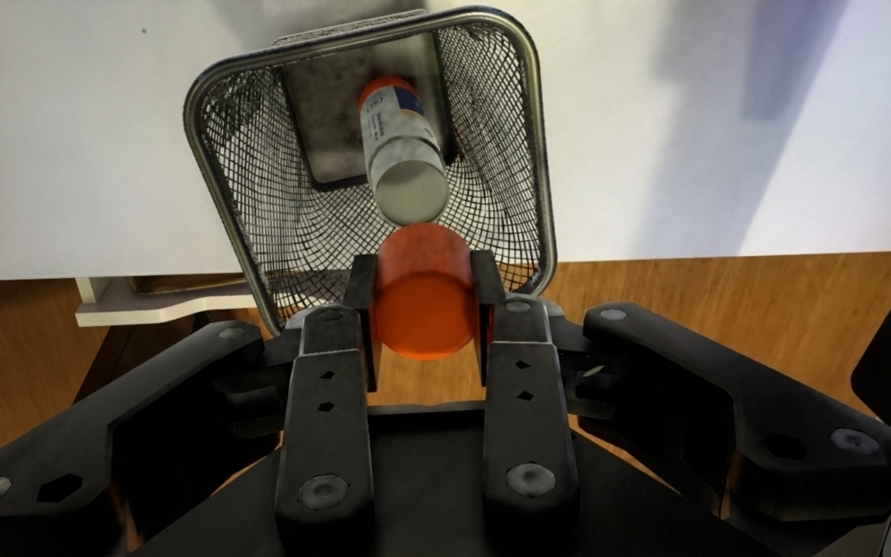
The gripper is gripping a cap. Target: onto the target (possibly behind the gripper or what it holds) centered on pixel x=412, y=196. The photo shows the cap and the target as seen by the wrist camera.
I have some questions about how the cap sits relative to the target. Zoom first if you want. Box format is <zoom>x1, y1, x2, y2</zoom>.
<zoom>290, 70, 590, 370</zoom>
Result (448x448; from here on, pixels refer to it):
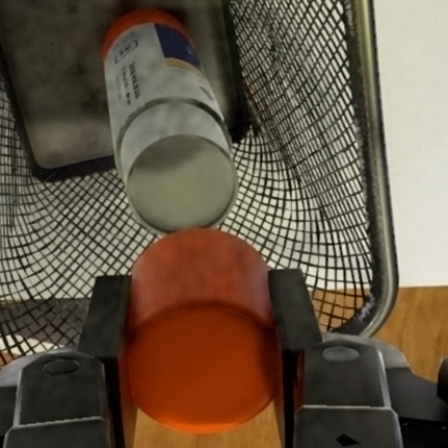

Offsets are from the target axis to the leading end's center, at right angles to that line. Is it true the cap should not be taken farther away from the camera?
Yes

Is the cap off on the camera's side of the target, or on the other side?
the other side
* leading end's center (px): [200, 293]
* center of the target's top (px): [183, 188]
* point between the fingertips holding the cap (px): [202, 321]
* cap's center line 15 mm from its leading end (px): [202, 337]
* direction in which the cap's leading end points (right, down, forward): [-0.05, -0.53, 0.84]

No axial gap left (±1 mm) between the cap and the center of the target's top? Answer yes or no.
no
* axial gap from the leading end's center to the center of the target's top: 30.5 mm
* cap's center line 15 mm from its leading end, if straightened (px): [211, 336]
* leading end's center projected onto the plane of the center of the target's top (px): [183, 221]
